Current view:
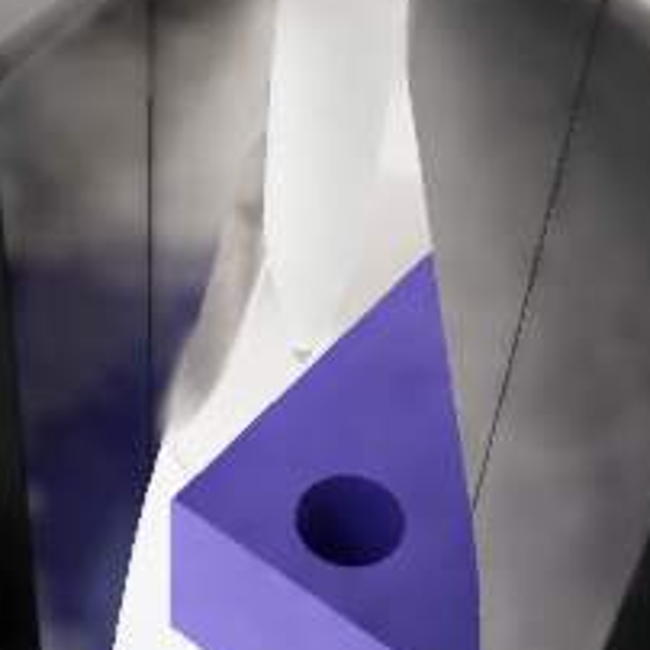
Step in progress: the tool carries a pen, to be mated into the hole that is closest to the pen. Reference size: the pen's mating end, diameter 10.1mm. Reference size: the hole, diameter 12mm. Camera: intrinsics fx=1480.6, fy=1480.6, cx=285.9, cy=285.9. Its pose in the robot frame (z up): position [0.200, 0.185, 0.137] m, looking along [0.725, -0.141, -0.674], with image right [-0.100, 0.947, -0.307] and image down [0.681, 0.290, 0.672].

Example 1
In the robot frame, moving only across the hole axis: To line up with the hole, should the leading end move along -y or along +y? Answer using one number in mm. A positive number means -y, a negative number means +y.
-9
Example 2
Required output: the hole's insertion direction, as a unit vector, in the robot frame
[1.00, 0.04, 0.00]
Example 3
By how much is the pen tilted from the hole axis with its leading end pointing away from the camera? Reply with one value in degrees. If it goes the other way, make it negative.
0
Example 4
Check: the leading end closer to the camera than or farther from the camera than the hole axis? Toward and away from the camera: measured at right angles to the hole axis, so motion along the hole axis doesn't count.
Farther
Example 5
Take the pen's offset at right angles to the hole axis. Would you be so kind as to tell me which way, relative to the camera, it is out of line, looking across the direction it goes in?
Away from the camera
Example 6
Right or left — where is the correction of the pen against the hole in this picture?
Right
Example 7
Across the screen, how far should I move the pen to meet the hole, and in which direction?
7 mm to the right
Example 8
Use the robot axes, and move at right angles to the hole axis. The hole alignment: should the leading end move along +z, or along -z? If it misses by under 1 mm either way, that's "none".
+z
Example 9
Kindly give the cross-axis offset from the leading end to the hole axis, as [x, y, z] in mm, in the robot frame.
[-0.4, 8.9, 7.7]
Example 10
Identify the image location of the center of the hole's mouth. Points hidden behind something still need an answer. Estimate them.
(350, 519)
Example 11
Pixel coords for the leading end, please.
(301, 362)
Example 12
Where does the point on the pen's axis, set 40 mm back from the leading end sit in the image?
(332, 59)
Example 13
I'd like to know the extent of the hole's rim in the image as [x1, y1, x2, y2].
[294, 475, 405, 567]
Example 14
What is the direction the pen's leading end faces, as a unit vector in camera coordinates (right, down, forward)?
[-0.06, 0.69, 0.72]
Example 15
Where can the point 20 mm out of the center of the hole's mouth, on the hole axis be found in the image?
(368, 401)
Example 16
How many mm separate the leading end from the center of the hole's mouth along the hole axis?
14 mm
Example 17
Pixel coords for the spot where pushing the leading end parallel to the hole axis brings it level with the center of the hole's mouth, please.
(293, 443)
